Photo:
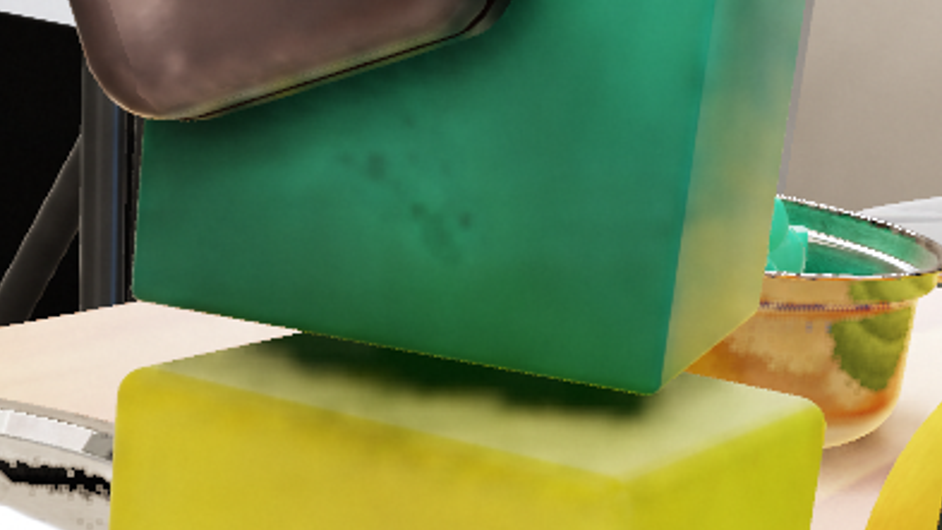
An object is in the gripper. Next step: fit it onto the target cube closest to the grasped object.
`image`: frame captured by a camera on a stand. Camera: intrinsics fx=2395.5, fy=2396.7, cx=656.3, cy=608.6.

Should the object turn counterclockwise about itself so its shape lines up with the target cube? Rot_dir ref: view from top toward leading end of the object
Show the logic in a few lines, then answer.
Across its leading end, its midline runs from (231, 266) to (712, 353)
Matched to the target cube, that would run from (254, 261) to (697, 361)
So it's rolled about 11° counterclockwise
Answer: no
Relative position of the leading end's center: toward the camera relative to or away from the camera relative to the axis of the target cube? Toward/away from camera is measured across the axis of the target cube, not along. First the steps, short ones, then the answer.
Leading end at (468, 309), target cube at (495, 380)
Gap along the axis ≈ 1.7 mm
Pushed straight on, it lands at (464, 338)
Its miss has a component of 37.1 px away from the camera
Scale that way ≈ 3.68 px/mm
Offset = 37.1 / 3.68 = 10.1 mm
Answer: away
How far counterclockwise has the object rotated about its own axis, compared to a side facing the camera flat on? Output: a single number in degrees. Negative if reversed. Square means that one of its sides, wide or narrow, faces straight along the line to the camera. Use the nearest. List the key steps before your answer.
Across its leading end, its midline runs from (231, 266) to (712, 353)
Square to the camera, that would run from (214, 277) to (717, 341)
So it's rolled about 16° clockwise
Answer: -16
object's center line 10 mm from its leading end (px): (488, 136)
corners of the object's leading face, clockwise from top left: (125, 301), (319, 237), (759, 316), (656, 399)
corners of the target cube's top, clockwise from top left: (109, 357), (394, 298), (838, 400), (628, 488)
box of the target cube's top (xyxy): [109, 298, 838, 488]
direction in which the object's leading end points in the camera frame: [-0.14, 0.95, 0.30]
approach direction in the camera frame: [-0.14, 0.94, 0.30]
